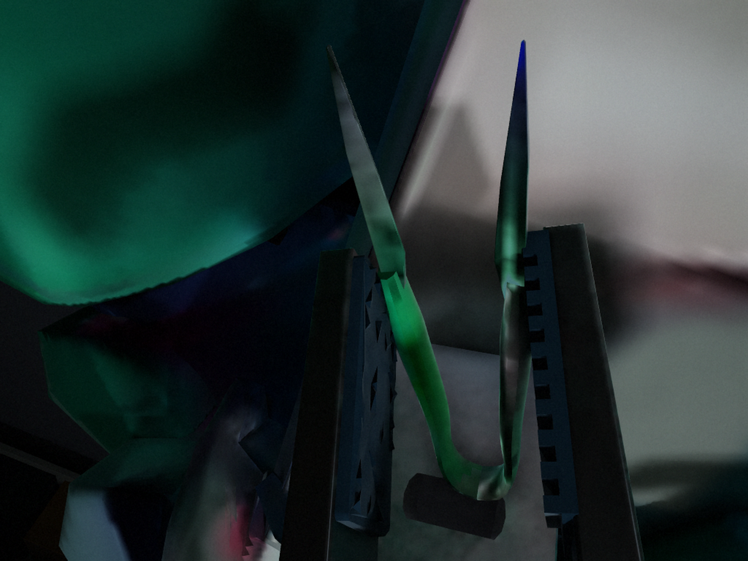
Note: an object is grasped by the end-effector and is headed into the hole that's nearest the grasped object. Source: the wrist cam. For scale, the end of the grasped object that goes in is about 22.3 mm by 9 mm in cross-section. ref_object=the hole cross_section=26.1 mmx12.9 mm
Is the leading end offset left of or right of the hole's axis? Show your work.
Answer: Leading end at (481, 485), hole at (453, 504)
Gap along the axis ≈ 1.9 mm
Pushed straight in, it lands at (480, 488)
Its miss has a component of 24.8 px right
Scale that way ≈ 3.97 px/mm
Offset = 24.8 / 3.97 = 6.2 mm
Answer: right
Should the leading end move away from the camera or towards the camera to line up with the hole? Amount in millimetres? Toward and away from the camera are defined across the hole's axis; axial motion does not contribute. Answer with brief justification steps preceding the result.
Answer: Leading end at (481, 485), hole at (453, 504)
Gap along the axis ≈ 1.9 mm
Pushed straight in, it lands at (480, 488)
Its miss has a component of 20.7 px away from the camera
Scale that way ≈ 3.66 px/mm
Offset = 20.7 / 3.66 = 5.7 mm
Answer: 5.7 mm towards
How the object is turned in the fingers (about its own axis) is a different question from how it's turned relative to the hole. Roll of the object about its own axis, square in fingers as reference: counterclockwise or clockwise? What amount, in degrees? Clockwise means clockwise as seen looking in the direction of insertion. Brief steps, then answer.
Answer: Across its leading end, its midline runs from (465, 482) to (497, 488)
Square in the fingers, that would run from (465, 484) to (497, 485)
So it's rolled about 9° clockwise
Answer: 9° clockwise
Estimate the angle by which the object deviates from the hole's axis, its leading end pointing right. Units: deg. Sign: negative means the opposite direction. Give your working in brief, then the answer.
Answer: Leading end at (481, 485)
50 mm back along its center line: (464, 365)
If it were straight, that would be at (500, 361)
The difference has a component of 35.4 px left
At about 5.14 px/mm, that's 35.4 / 5.14 = 6.9 mm
Its back end leans asin(6.9 / 50) = 8° that way, so its leading end points right
Answer: 8
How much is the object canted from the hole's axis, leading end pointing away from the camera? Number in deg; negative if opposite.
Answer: 2
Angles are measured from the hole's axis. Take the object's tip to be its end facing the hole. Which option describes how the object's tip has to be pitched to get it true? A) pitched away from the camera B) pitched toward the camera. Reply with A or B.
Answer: B
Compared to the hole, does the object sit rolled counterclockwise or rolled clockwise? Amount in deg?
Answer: 2° clockwise
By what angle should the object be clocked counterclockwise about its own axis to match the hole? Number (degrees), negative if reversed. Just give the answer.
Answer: 2
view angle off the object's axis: 27°
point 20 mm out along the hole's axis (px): (457, 464)
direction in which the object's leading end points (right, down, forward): [0.19, 0.72, 0.67]
